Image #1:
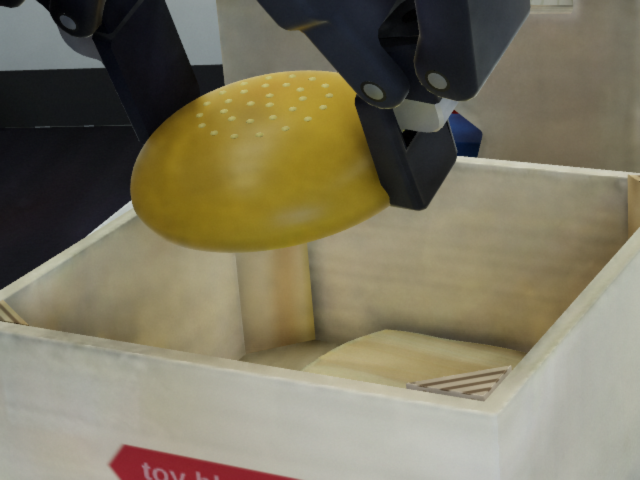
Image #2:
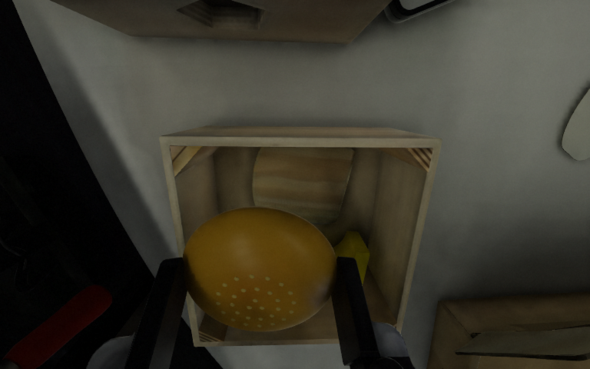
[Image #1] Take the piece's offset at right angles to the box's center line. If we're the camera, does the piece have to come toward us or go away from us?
toward us
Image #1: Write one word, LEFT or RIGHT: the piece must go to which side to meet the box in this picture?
RIGHT
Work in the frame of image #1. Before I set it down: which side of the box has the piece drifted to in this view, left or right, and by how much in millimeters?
Left, 13.9 millimeters
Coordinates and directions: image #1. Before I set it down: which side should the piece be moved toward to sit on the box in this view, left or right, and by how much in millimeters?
Right, 13.9 millimeters
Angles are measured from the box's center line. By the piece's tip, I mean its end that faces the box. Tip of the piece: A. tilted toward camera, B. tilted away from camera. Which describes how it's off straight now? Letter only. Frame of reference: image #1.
B
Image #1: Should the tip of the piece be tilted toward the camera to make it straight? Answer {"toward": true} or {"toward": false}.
{"toward": true}
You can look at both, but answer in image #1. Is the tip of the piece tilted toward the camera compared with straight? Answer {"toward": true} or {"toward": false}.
{"toward": false}
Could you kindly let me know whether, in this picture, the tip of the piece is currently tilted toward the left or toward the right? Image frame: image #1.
The tip is tilted toward the right.
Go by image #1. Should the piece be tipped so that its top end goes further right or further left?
right
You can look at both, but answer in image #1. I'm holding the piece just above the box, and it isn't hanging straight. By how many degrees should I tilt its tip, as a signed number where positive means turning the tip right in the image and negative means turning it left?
-6°
